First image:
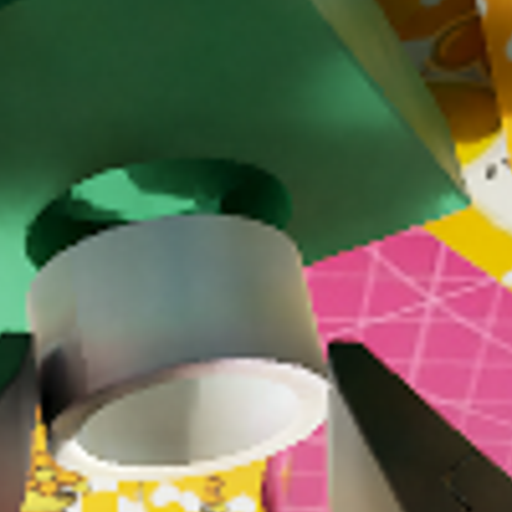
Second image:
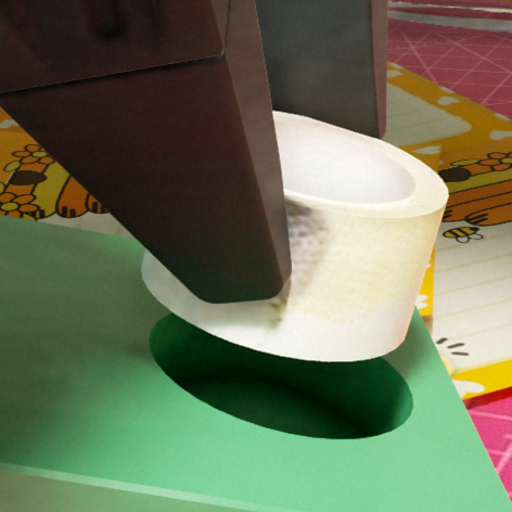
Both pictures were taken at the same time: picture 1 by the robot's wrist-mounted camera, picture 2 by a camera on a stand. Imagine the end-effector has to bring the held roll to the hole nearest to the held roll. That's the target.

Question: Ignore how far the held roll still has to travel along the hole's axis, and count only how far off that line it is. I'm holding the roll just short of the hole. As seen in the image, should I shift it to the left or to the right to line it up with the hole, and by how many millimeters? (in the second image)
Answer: To the right, 3.4 mm
